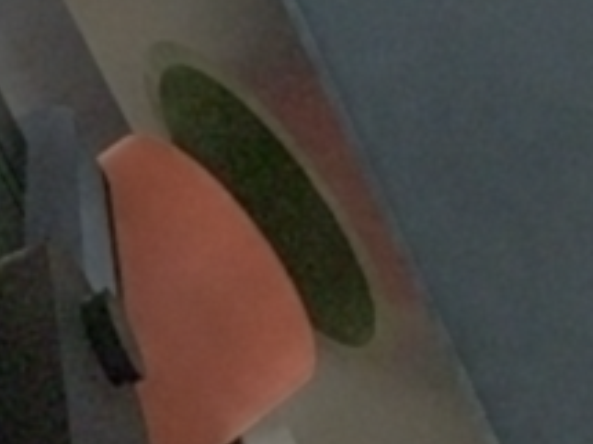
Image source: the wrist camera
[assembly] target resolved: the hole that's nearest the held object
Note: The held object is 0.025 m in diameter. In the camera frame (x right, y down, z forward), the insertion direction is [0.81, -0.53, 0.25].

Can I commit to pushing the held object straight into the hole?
No. Tilt the held object's back end 4° to the far side, pivoting on its leading end. Move the held object 1 mm toward the top of the picture and 10 mm to the near side. Then guide it straight in.
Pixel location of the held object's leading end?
(214, 257)
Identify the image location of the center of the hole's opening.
(260, 206)
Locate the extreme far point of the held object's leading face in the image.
(178, 282)
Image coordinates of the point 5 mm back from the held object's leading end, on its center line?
(168, 291)
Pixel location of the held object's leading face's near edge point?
(258, 227)
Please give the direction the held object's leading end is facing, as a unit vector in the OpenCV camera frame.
[0.79, -0.52, 0.32]
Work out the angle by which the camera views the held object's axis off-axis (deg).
71
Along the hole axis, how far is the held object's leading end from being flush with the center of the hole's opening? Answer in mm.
3 mm
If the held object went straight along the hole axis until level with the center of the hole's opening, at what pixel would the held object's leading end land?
(241, 238)
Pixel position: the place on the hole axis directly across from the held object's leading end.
(231, 227)
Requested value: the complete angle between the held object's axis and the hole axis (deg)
4
